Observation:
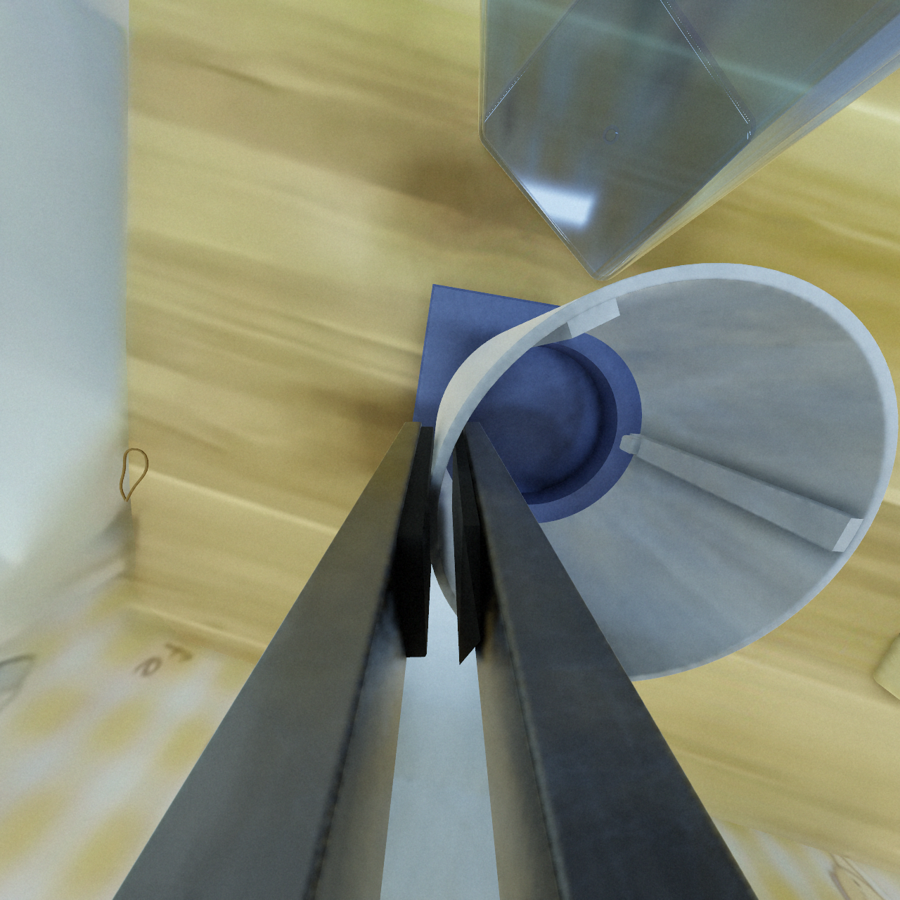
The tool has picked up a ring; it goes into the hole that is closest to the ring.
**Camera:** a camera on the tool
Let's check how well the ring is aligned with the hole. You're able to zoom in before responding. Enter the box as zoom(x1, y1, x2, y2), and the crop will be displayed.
zoom(350, 250, 670, 570)
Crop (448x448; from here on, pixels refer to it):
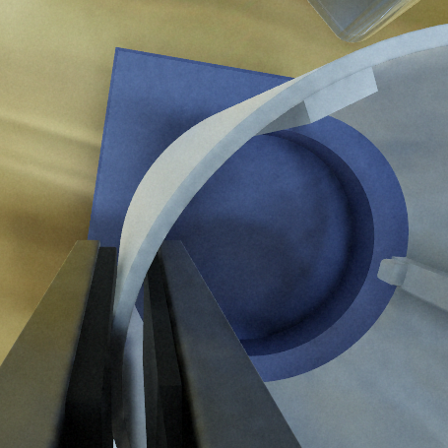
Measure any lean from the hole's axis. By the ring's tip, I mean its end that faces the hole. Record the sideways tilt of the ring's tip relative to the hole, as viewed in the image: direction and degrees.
Left, 6°
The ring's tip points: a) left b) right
a
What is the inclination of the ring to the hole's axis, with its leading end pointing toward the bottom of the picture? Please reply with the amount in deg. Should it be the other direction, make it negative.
-4
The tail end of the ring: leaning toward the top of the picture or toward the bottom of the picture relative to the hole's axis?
Down
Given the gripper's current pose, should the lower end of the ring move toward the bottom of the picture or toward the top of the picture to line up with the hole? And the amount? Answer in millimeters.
Down, 2.7 mm
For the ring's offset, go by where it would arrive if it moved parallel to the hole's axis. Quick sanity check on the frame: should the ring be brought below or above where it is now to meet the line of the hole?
Below
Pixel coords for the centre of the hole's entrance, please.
(253, 249)
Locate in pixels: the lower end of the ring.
(267, 260)
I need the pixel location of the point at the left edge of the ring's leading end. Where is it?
(119, 261)
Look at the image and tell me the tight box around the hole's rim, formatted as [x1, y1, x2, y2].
[139, 128, 374, 356]
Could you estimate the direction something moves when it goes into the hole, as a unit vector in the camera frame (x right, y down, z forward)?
[0.08, -0.23, 0.97]
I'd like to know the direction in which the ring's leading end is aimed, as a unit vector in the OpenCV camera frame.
[-0.02, -0.31, 0.95]
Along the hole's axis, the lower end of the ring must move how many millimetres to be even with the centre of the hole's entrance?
Unclear when looking along the axis: probably 23 to 40 mm. A side view would settle it.
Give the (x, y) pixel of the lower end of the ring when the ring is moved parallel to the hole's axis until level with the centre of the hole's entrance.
(244, 242)
